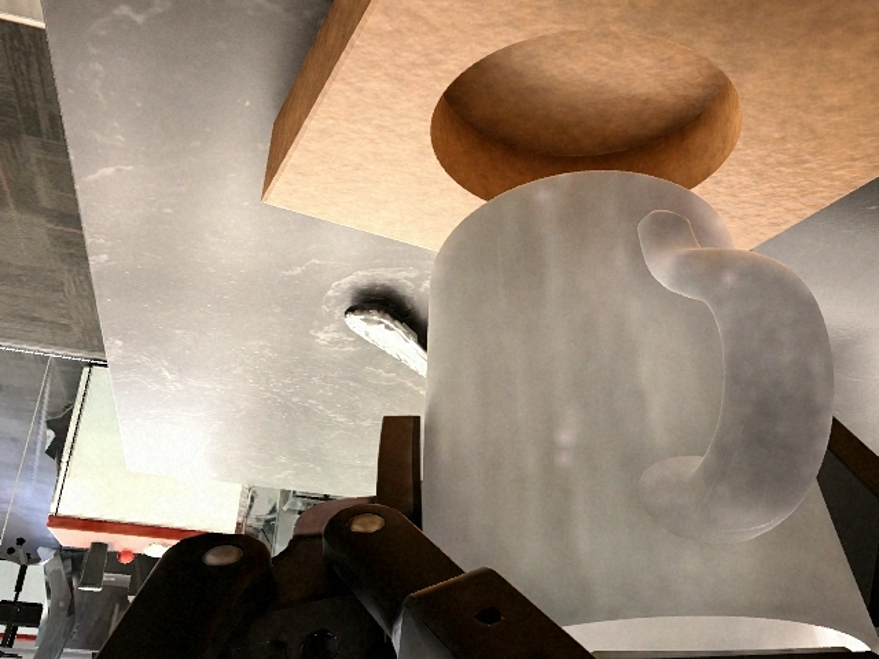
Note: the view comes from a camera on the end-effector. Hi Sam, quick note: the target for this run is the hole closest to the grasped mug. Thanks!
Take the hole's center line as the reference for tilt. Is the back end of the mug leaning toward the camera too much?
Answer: Yes
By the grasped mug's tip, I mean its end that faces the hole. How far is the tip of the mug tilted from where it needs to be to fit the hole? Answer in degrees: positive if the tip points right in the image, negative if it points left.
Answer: -6°
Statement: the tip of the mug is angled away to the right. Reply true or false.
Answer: false
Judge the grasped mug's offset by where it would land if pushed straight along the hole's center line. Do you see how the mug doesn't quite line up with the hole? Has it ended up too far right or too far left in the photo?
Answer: It's ended up too far left.
